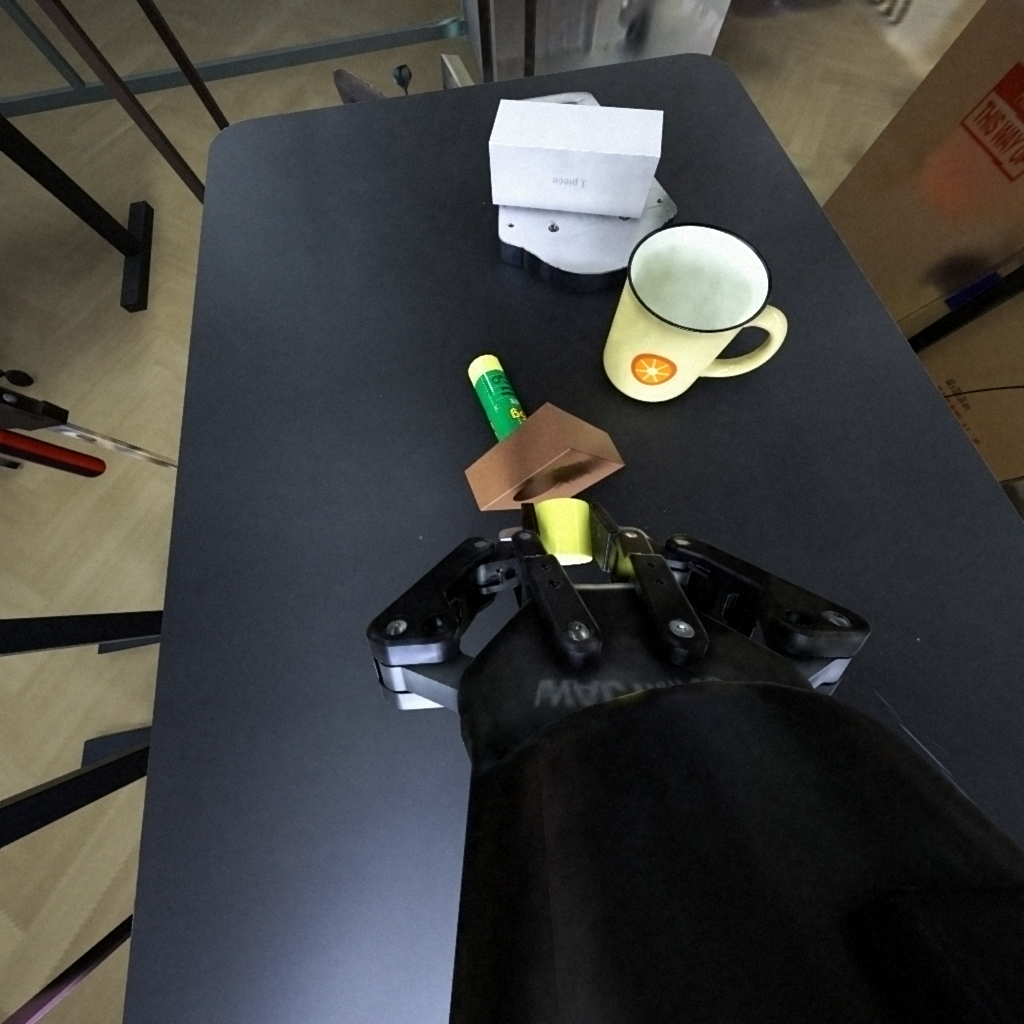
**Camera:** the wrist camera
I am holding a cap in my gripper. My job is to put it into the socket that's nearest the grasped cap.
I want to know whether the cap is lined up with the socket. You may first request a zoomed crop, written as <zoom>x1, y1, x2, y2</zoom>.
<zoom>460, 420, 620, 580</zoom>
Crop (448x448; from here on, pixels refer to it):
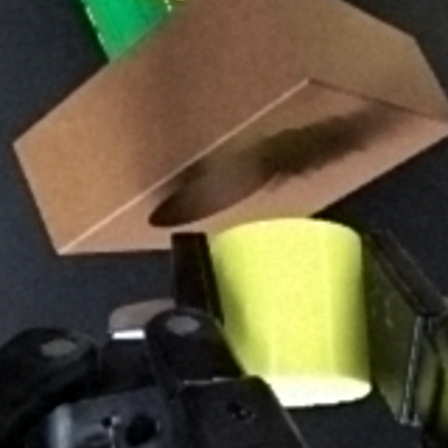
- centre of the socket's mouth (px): [214, 194]
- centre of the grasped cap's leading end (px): [282, 245]
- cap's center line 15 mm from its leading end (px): [286, 318]
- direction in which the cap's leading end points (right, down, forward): [0.00, -0.95, 0.31]
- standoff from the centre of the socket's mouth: 19 mm
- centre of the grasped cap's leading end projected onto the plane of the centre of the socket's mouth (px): [243, 163]
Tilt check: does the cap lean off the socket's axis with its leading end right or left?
right
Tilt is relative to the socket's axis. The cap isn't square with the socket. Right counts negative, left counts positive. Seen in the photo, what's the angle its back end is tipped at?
21°
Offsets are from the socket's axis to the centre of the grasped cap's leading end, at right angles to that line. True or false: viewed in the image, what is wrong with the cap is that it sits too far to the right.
True
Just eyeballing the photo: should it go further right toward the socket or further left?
It should go further left.
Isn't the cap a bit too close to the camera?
Yes
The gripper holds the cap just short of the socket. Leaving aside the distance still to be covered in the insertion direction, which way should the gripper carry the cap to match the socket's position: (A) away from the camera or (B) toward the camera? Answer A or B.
A
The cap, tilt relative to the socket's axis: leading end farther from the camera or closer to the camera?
farther
